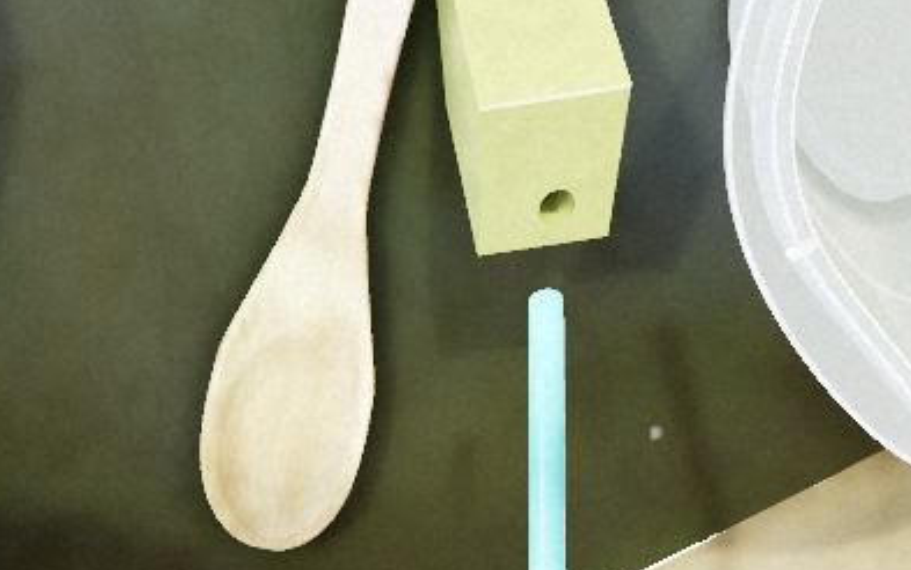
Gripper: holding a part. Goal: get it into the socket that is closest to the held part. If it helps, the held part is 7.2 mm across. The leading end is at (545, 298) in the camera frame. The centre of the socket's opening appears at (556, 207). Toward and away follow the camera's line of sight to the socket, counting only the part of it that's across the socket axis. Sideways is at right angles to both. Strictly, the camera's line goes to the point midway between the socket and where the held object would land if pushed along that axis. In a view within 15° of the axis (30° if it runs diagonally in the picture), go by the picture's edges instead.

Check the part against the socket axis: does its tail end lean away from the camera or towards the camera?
away

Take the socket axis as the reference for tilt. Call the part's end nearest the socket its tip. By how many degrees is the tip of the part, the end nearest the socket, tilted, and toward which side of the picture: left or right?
12° to the right

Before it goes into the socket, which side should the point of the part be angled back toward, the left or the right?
It should be angled back toward the left.

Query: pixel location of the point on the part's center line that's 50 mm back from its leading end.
(547, 528)

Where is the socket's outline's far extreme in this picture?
(560, 223)

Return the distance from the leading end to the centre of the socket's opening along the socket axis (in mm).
24.2 mm

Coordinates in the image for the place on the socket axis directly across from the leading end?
(578, 290)

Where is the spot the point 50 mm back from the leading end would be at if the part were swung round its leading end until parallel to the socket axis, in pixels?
(592, 494)

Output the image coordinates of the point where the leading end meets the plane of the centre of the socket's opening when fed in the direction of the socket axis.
(525, 215)
